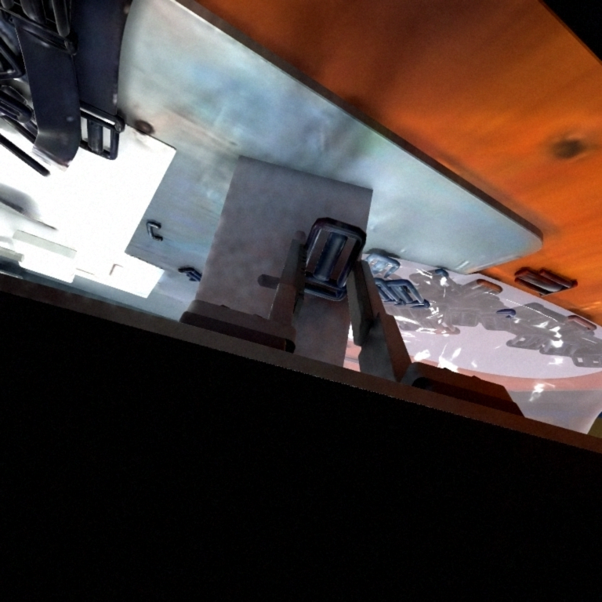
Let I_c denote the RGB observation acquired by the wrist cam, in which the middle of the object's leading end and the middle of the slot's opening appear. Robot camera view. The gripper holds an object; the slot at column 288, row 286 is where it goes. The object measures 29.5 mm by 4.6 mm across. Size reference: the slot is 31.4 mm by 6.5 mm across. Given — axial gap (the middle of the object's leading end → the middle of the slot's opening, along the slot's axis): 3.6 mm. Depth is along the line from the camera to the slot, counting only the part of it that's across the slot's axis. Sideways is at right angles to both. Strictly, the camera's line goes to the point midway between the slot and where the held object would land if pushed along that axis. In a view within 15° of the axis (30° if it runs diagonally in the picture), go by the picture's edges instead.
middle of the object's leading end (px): [313, 293]
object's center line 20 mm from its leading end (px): [326, 264]
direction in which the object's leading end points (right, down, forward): [-0.26, 0.65, 0.71]
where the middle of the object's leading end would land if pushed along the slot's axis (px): [312, 295]
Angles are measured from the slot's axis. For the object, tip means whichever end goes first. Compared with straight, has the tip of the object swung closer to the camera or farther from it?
closer
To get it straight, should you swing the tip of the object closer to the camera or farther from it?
farther
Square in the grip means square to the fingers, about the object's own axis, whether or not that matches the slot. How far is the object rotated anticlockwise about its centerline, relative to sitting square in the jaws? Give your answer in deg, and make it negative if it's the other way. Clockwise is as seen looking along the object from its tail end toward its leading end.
-1
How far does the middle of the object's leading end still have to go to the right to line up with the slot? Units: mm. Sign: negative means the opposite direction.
-13
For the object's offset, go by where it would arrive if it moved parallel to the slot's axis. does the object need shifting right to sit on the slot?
no
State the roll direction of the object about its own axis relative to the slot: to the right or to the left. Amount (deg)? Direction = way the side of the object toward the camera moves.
2° left
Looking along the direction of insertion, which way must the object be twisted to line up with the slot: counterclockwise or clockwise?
counterclockwise
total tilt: 25°
